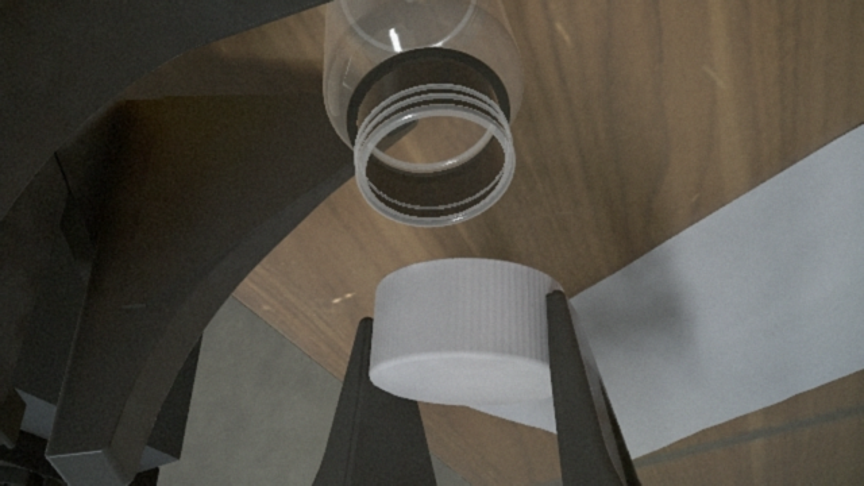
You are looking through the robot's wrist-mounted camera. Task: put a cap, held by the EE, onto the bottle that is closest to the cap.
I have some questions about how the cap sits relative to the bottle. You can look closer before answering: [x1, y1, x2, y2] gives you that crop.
[200, 10, 600, 410]
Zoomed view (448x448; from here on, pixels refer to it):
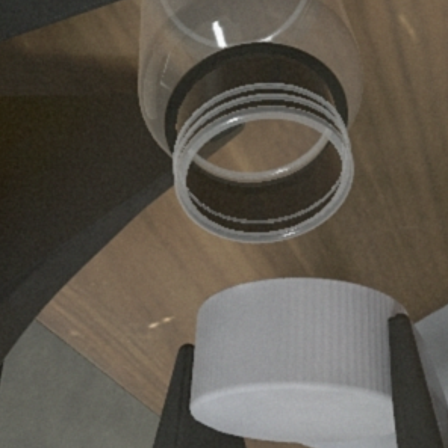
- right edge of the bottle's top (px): [355, 171]
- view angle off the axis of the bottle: 42.9°

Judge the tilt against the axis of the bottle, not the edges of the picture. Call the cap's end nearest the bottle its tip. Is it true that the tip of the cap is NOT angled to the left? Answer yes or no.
yes

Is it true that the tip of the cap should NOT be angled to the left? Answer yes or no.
no
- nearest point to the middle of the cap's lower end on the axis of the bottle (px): [277, 270]
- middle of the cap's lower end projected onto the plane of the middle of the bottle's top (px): [283, 234]
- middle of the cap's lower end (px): [296, 318]
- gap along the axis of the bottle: 21 mm
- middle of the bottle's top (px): [265, 184]
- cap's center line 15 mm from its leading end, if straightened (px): [308, 391]

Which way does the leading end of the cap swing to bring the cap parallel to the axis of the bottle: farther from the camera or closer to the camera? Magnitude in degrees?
farther, 13.1°

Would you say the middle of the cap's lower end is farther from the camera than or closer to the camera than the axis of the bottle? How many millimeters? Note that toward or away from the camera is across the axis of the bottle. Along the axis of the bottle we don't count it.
farther, 14 mm
